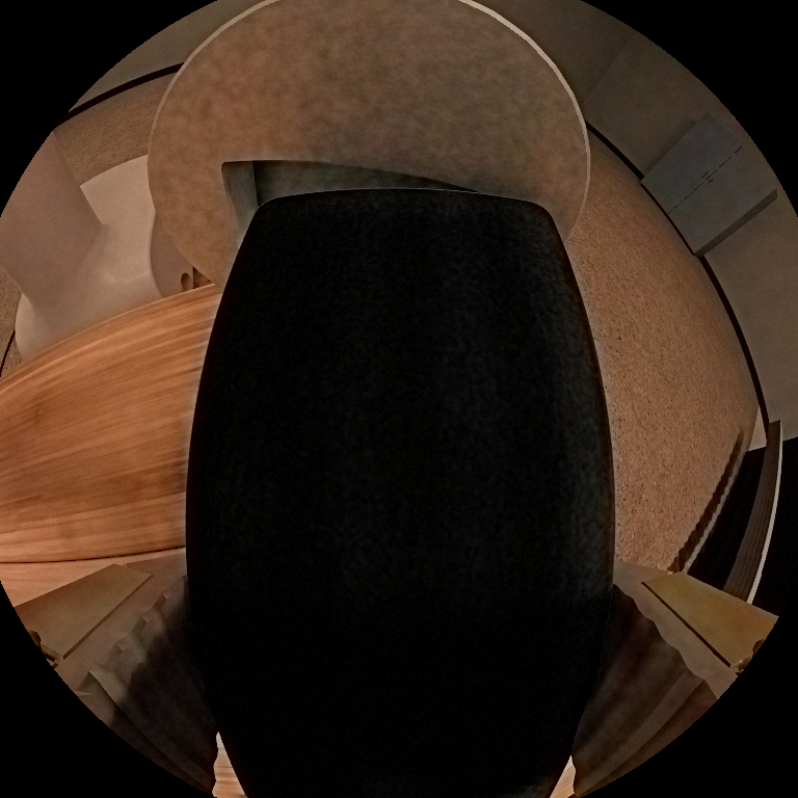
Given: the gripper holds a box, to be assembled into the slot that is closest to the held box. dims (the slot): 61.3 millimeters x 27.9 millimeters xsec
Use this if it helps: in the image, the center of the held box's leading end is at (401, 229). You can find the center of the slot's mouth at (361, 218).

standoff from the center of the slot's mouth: 0.0014 m
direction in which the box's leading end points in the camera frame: [0.02, -0.96, 0.28]
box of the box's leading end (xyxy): [264, 196, 539, 272]
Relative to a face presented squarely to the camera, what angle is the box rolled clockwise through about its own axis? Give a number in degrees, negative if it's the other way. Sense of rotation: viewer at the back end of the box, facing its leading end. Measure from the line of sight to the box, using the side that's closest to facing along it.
-1
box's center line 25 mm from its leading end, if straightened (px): (402, 320)
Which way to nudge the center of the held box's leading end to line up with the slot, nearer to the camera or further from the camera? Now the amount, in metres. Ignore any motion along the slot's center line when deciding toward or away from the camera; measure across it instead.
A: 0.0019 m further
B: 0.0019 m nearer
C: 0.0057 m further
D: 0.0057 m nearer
B
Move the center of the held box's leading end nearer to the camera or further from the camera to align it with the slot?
nearer
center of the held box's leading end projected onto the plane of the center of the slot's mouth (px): (401, 225)
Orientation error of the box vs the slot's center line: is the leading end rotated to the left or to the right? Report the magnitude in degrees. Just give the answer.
right, 1°
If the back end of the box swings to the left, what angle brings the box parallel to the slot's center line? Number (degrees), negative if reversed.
-1
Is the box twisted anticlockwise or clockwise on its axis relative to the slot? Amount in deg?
anticlockwise, 14°
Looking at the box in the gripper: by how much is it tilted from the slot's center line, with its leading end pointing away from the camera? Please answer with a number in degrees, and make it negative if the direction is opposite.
-1
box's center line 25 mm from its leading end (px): (400, 321)
